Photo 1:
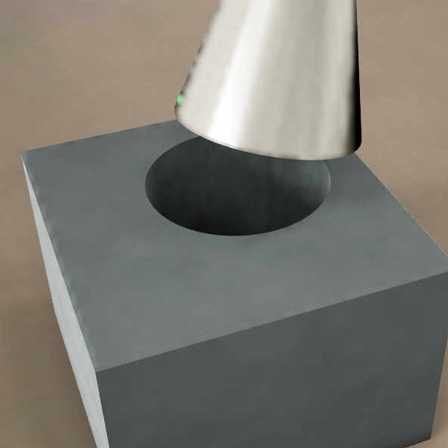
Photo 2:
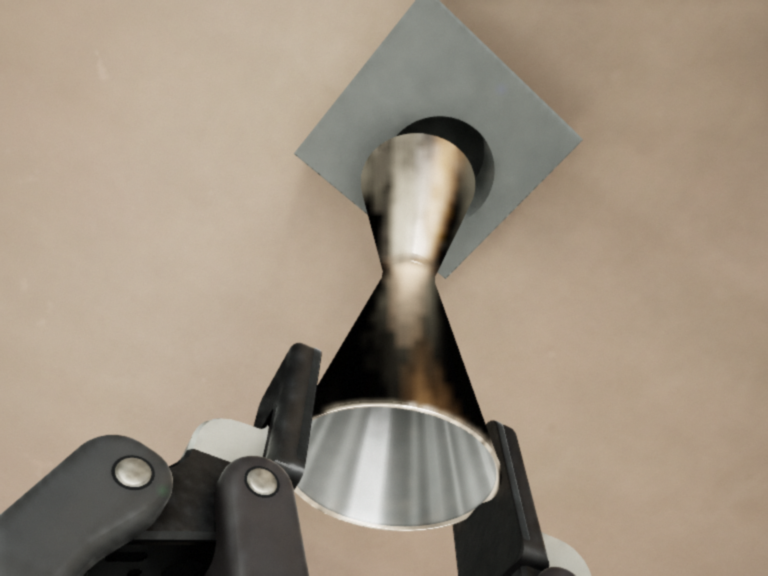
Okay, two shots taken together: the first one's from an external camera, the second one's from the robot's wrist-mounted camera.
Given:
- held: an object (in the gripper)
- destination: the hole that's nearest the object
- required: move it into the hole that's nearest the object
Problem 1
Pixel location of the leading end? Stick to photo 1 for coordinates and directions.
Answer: (268, 125)
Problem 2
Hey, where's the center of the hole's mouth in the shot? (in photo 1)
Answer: (237, 178)
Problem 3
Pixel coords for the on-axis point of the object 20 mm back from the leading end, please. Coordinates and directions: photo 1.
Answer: (285, 30)
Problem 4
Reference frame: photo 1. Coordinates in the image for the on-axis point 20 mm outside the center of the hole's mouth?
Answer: (235, 99)
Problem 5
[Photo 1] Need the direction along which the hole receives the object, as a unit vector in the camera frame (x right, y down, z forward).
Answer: [0.01, 0.78, 0.62]
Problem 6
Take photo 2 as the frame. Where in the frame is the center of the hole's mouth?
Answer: (438, 173)
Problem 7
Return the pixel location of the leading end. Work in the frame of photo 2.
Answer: (417, 184)
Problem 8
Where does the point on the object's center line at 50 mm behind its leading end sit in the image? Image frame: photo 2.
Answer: (408, 276)
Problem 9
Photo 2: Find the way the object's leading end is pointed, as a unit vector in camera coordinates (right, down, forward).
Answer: [0.09, -0.65, 0.75]
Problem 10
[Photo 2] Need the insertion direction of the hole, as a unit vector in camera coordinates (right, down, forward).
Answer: [0.04, -0.41, 0.91]
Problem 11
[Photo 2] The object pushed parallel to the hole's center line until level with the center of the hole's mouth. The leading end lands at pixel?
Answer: (417, 174)
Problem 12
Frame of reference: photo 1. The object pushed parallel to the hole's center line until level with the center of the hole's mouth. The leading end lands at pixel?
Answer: (268, 187)
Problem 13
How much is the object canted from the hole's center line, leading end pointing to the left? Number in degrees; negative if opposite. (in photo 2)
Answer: -3
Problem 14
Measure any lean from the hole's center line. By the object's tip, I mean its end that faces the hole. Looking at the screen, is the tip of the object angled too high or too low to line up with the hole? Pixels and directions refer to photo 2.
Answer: Too high
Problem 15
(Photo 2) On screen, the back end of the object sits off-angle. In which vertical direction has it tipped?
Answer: Down
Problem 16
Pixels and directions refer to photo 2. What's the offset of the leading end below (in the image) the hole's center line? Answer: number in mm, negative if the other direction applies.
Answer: 0.2
